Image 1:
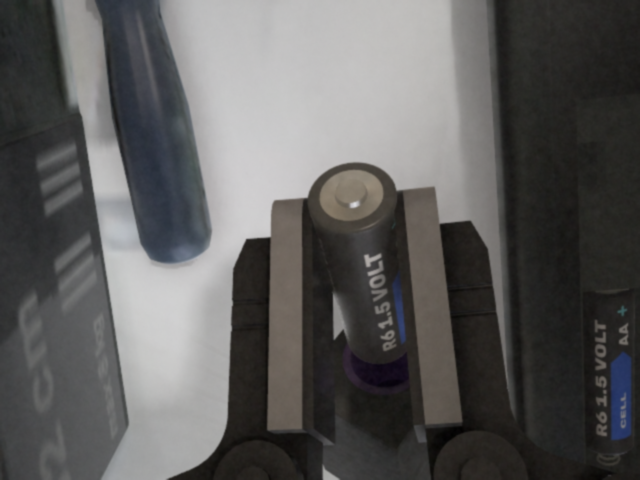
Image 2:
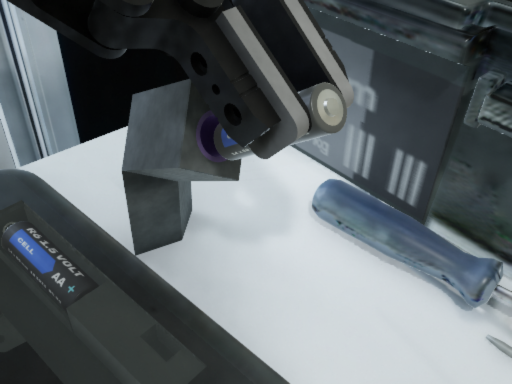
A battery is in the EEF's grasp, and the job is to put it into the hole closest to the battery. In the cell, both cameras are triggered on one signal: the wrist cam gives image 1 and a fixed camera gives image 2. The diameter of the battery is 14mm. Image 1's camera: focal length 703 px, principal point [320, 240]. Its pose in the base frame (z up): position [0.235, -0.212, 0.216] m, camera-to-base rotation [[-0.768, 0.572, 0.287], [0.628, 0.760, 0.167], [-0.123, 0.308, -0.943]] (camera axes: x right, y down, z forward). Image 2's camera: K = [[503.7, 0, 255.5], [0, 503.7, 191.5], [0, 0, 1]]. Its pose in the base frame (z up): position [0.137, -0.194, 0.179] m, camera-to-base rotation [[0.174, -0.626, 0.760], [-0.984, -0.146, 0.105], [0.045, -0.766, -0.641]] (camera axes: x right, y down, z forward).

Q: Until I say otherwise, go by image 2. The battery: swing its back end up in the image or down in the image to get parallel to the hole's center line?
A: Down
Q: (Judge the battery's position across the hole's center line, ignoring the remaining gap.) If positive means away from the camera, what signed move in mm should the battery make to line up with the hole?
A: -1.3 mm
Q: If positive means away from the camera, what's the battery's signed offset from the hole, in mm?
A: +1.3 mm
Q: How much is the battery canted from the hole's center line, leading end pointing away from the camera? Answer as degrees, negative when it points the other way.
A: +3.1
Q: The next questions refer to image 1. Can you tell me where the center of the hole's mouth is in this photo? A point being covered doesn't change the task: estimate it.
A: [385, 356]
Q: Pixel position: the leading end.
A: [379, 334]
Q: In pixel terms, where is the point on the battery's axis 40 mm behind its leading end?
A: [357, 225]
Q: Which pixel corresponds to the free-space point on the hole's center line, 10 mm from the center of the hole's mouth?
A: [380, 329]
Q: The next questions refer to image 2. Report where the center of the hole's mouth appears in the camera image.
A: [217, 135]
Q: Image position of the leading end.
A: [229, 140]
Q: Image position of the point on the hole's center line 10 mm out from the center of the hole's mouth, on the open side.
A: [235, 133]
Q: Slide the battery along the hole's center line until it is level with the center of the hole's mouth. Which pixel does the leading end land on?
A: [221, 141]
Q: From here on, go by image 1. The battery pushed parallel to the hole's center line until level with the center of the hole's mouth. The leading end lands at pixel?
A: [382, 347]
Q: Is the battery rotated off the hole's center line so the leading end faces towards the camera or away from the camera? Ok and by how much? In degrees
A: Away, 7.9°
